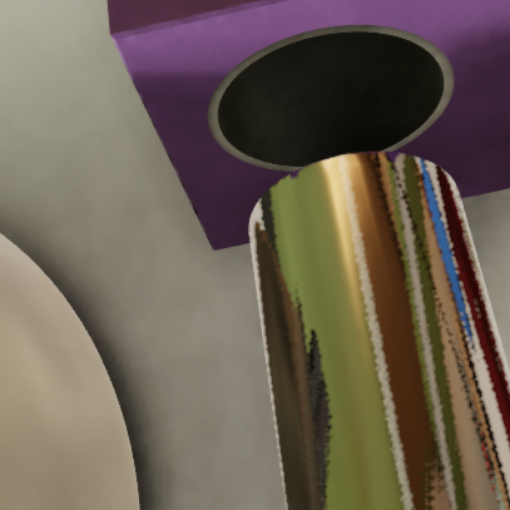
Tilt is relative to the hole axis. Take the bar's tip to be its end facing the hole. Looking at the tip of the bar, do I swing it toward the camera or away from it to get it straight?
Toward
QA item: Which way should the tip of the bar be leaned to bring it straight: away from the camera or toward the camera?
The tip should be leaned 5.5° toward the camera.
